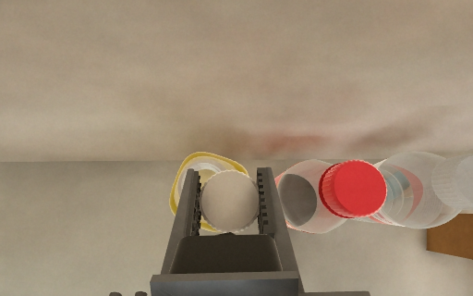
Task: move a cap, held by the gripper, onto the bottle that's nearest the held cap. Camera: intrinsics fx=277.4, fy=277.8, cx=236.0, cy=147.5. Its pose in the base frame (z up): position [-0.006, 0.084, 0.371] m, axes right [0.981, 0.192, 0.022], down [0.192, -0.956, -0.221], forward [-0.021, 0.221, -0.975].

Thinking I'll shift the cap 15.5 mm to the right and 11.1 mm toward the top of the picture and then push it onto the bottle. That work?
Not yet. That move goes the wrong way. Swing the cap's rear end 5° toward the bottom of the picture, pivoting on its leading end. Move the cap 15.5 mm to the left and 11.1 mm toward the top of the picture. Then push it straight on.
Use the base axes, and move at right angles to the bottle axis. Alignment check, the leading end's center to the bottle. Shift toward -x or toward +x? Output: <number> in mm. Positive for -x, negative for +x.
17.3
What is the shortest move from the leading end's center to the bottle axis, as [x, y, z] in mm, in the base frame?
[-17.3, 7.9, 0.0]
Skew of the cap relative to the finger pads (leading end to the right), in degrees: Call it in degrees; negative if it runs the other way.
0
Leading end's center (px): x=230, y=203
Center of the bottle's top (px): x=203, y=184
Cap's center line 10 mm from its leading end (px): x=230, y=201
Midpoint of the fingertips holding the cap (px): x=229, y=185
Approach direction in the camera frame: [-0.02, 0.22, 0.98]
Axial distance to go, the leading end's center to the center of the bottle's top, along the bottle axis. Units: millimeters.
Unclear from nearly end-on: probably 8 to 25 mm. A side view would settle it.
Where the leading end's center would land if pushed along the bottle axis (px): x=230, y=204
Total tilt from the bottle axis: 5°
